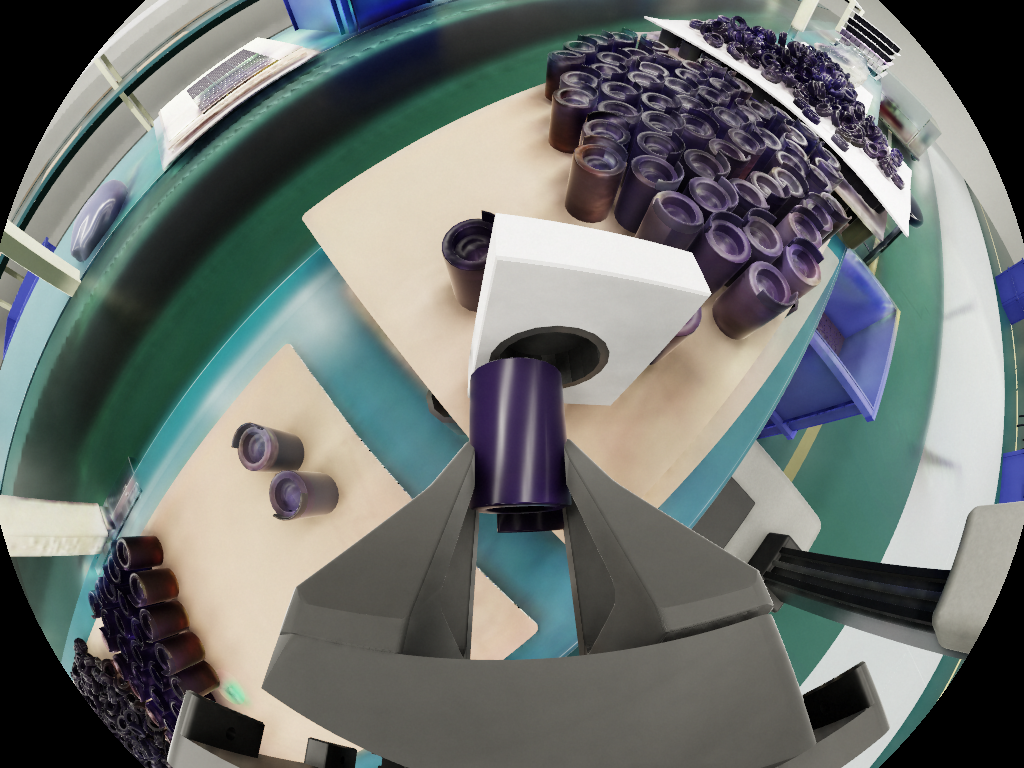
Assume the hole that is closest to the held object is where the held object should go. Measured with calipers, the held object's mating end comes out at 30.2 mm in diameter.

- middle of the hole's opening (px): [549, 362]
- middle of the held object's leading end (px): [515, 378]
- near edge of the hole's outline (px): [549, 332]
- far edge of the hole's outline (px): [549, 386]
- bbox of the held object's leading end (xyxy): [470, 355, 561, 396]
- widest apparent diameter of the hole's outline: 103 px
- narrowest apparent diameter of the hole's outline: 54 px
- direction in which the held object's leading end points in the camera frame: [-0.03, -0.91, 0.42]
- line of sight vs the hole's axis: 59 degrees
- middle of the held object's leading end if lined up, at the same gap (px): [550, 372]
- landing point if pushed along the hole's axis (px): [515, 368]
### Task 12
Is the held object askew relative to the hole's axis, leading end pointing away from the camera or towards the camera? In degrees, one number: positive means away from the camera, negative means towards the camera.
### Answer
-3
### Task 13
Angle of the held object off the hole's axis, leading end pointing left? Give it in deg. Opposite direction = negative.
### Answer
0
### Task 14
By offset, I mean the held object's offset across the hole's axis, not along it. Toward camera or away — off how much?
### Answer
2.3 mm away from the camera.
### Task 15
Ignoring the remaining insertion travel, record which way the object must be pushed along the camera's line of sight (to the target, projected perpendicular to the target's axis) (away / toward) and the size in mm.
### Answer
Toward, 2.3 mm
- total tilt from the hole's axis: 3 degrees
